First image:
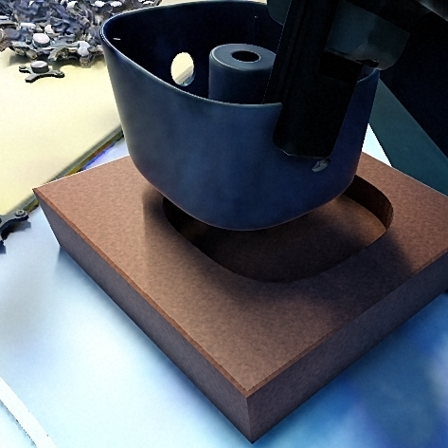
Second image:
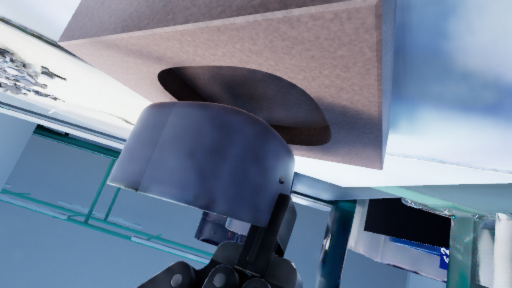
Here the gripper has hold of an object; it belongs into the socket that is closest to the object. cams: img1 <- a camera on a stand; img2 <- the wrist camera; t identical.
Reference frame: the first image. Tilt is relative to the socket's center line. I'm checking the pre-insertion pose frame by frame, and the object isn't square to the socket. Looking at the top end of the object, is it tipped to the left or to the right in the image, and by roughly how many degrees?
To the right, about 4°
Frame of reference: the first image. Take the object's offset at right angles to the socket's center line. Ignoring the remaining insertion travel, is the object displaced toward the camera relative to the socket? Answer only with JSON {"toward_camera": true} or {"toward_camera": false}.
{"toward_camera": false}
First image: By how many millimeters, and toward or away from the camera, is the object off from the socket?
7.9 mm away from the camera.
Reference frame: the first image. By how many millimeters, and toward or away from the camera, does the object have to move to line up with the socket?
7.9 mm toward the camera.
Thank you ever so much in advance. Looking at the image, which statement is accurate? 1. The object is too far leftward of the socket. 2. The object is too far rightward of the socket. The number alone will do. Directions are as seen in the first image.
1
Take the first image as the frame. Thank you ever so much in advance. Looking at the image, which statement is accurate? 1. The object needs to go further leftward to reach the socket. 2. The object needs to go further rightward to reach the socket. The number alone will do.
2
